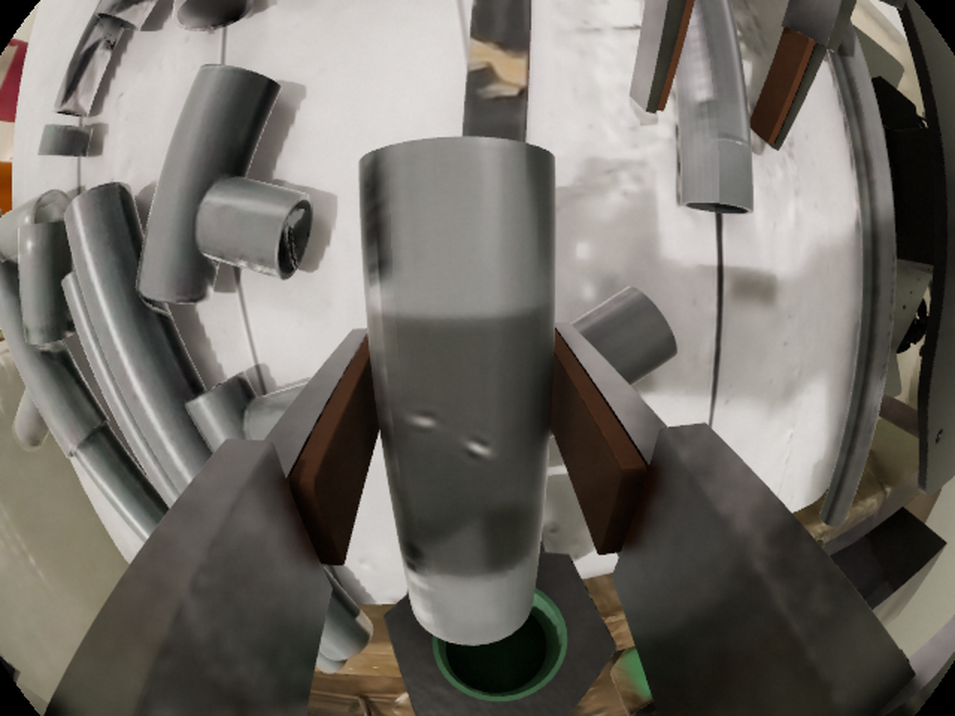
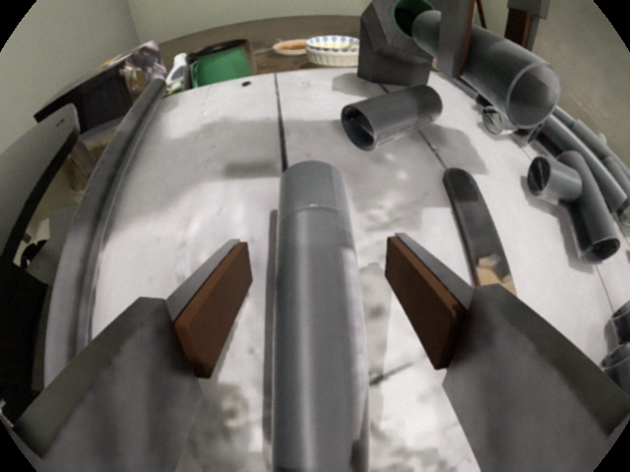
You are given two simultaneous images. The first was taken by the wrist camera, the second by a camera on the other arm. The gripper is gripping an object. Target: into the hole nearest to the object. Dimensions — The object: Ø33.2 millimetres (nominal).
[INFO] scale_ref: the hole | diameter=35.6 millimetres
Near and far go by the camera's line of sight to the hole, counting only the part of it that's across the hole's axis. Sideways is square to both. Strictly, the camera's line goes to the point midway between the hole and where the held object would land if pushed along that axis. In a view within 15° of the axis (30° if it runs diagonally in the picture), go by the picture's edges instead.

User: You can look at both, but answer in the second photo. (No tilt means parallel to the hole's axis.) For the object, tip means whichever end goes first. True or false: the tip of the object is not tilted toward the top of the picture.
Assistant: False

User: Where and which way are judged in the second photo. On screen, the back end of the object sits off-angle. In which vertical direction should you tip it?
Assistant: Up

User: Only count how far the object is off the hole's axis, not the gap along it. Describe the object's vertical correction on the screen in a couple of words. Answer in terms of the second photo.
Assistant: Move it up

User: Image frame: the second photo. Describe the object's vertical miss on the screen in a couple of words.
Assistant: Too far down
